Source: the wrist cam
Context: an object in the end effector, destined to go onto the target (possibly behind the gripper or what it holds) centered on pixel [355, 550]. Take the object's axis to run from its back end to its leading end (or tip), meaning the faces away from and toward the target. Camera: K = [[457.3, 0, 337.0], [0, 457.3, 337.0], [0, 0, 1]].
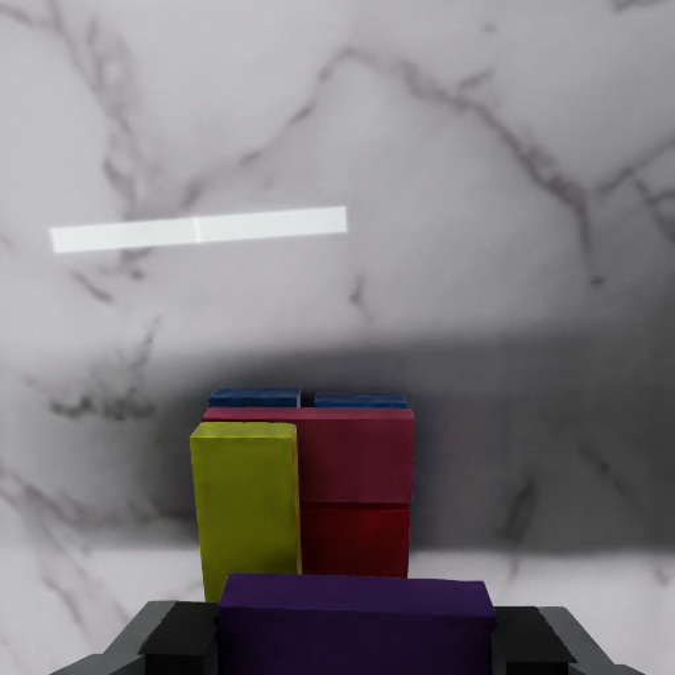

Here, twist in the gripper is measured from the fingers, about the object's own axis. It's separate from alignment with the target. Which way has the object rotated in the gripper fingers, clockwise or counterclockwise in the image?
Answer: Clockwise
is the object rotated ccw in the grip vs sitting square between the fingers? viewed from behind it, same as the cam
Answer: no
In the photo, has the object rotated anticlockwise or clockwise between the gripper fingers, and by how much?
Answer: It has rotated 2° clockwise between the fingers.
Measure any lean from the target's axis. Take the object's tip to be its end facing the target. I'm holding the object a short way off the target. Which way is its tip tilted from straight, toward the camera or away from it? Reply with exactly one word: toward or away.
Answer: toward
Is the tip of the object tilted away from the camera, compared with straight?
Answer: No
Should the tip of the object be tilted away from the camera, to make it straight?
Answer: Yes
